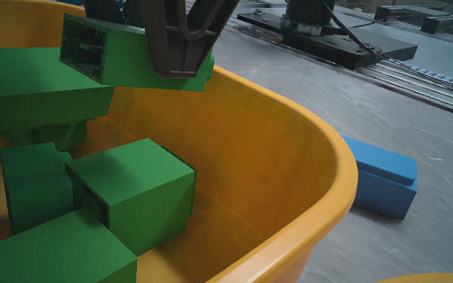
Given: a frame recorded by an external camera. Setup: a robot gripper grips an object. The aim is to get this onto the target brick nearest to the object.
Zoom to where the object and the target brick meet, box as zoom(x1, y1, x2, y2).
zoom(30, 20, 290, 280)
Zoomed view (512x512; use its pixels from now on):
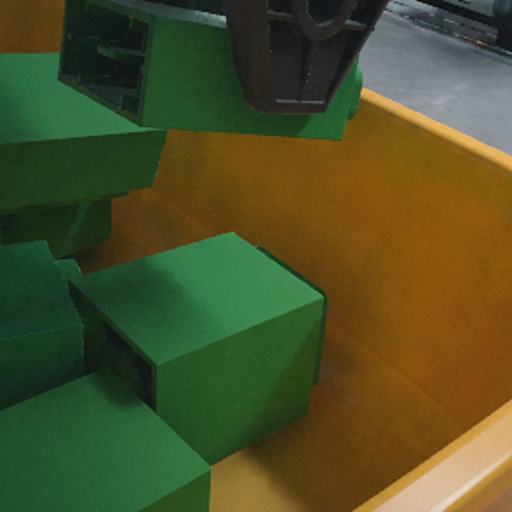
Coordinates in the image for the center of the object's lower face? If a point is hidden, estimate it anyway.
(202, 112)
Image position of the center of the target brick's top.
(199, 287)
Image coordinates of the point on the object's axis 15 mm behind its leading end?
(216, 25)
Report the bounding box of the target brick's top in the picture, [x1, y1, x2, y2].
[65, 230, 326, 365]
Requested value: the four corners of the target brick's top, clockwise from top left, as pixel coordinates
(65, 278), (232, 230), (326, 296), (155, 365)
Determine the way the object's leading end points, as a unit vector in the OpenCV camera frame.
[-0.22, 0.94, 0.28]
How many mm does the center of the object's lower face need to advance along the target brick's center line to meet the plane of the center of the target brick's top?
36.9 mm
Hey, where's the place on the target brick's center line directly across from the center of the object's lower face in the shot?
(206, 111)
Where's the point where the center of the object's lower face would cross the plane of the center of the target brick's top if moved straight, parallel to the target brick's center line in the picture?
(196, 288)
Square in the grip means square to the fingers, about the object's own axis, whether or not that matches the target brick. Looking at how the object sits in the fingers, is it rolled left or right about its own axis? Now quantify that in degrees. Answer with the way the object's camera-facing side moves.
Left, 2 degrees
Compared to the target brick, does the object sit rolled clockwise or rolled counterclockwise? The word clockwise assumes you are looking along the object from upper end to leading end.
Clockwise
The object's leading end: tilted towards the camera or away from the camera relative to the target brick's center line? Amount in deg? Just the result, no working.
Towards, 11 degrees
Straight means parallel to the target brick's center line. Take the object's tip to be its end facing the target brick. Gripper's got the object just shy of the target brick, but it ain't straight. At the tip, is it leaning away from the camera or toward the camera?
Toward
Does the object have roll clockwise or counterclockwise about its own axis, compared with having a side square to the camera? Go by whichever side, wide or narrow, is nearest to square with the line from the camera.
Counterclockwise
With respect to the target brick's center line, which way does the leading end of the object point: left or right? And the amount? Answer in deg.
Left, 6 degrees
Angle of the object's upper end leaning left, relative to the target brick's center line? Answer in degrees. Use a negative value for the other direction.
-6
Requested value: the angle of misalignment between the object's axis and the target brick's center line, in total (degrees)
12 degrees
